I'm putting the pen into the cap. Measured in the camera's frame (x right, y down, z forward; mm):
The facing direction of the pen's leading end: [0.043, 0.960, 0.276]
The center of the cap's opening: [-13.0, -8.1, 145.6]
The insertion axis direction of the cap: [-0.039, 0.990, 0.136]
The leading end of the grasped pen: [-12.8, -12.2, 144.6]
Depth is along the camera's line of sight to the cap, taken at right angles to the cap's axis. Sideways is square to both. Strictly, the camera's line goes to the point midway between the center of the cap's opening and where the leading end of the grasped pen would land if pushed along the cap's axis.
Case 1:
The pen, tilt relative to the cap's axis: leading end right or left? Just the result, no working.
right
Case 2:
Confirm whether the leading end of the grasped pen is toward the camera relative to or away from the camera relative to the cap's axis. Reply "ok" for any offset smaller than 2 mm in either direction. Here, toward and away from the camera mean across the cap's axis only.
ok
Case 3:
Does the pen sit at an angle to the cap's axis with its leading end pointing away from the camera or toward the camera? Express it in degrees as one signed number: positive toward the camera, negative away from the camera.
-8
